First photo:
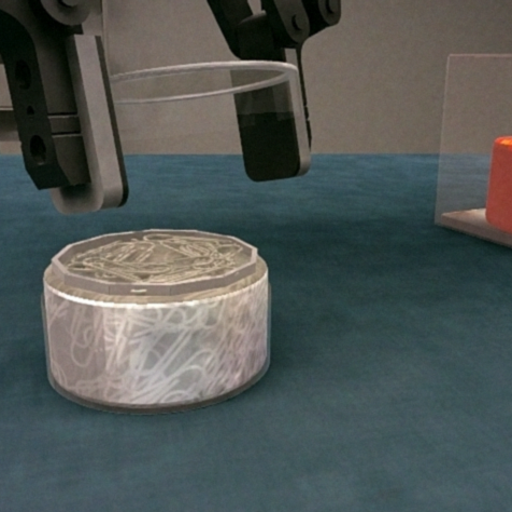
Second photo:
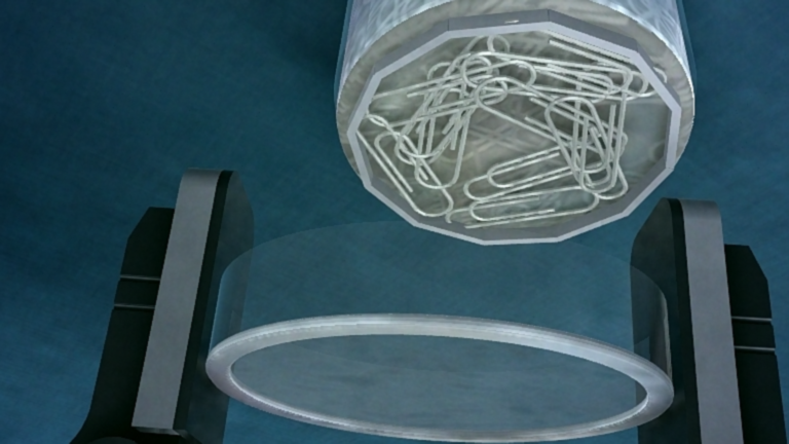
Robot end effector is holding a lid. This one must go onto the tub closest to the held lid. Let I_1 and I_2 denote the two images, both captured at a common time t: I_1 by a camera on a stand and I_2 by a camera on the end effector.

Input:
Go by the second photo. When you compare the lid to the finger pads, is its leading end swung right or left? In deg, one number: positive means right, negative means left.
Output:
0
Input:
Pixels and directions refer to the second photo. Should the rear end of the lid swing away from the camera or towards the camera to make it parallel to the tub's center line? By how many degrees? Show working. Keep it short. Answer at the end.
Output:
If it were straight, the lid would be seen about 59° from end-on
It's seen about 71° from end-on
Its rear end leans 71 - 59 = 12° away from the camera, so its leading end points towards the camera
Answer: 12° towards
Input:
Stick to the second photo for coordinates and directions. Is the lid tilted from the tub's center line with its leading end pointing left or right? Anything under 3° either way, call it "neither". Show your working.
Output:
Leading end at (439, 313)
10 mm back along its center line: (435, 383)
If it were straight, that would be at (436, 378)
The difference has a component of 1.0 px left
At about 7.43 px/mm, that's 1.0 / 7.43 = 0.1 mm
Its rear end leans asin(0.1 / 10) = 1° that way, so its leading end points right
Answer: neither
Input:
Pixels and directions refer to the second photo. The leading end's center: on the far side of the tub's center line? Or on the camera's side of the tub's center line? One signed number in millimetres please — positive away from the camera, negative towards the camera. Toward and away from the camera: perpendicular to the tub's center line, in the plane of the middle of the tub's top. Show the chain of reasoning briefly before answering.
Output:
The second photo: leading end at (439, 313), tub at (510, 151)
The first photo: leading end at (191, 128), tub at (159, 253)
Let g be the gap along the axis, d the offset away from the second photo's camera, and s the offset to the right in the second photo
s ≈ -10.4 mm
In the second photo it looks 22.5 mm out along the axis: 0.75 g + 0.67 d + 0.03 s = 22.5
In the first photo it looks 9.5 mm across the axis (right is positive): -0.69 d - 0.73 s = 9.5
Solving: g = 32.9 mm, d = -2.8 mm
Answer: -2.8
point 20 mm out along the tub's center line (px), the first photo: (156, 180)
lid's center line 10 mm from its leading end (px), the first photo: (185, 90)
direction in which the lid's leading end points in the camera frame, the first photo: [0.13, 0.98, 0.16]
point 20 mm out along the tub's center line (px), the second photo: (511, 250)
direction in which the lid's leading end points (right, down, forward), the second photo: [0.07, -0.90, 0.42]
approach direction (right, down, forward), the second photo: [0.07, -0.80, 0.60]
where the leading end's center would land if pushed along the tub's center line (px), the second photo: (447, 139)
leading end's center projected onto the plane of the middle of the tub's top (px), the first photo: (193, 247)
